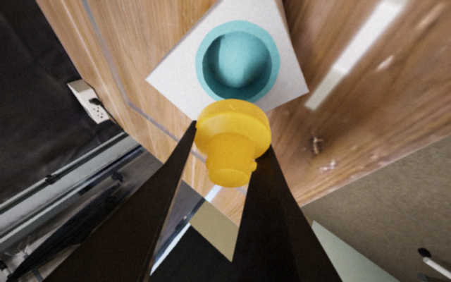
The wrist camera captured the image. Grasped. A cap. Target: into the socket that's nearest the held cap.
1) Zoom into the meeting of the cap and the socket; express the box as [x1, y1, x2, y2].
[100, 0, 370, 270]
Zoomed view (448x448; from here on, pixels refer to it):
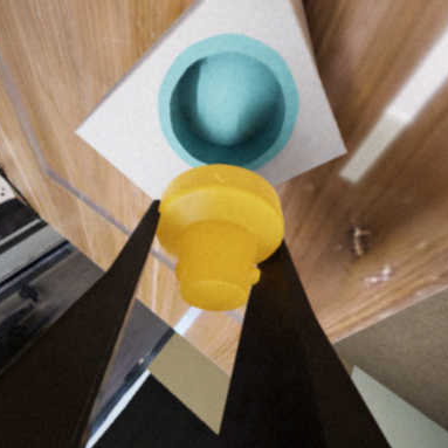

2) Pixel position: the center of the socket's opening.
[226, 119]

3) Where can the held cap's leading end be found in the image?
[219, 214]

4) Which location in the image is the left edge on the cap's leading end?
[160, 210]

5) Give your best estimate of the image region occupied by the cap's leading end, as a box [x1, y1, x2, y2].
[160, 163, 280, 249]

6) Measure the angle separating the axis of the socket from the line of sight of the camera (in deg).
26°

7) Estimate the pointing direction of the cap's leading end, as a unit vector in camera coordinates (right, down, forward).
[0.08, -0.77, 0.64]

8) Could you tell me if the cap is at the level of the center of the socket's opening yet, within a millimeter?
No

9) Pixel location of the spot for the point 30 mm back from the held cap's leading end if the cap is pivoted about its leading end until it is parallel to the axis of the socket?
[213, 296]

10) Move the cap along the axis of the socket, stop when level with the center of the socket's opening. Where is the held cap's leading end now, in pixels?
[223, 159]

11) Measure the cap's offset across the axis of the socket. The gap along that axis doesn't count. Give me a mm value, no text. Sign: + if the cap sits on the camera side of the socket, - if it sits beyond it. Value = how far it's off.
-17

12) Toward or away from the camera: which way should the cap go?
Toward the camera
